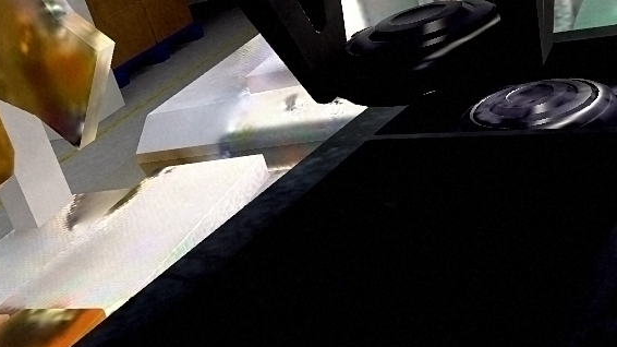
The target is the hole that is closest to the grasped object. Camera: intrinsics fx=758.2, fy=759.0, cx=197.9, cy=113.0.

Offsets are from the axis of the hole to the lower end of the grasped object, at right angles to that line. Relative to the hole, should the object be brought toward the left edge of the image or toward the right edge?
It should be brought toward the left edge.
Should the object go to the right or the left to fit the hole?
It should go to the left.
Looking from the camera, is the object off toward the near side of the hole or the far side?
Far side
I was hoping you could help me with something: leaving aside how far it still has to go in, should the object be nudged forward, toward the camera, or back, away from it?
forward
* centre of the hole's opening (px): (437, 201)
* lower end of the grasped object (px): (432, 71)
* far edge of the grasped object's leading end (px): (424, 47)
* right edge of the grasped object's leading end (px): (531, 44)
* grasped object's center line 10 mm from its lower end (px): (420, 26)
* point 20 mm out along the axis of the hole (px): (411, 109)
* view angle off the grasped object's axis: 73°
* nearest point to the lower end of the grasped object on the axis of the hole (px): (409, 103)
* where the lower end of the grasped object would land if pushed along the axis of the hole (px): (457, 162)
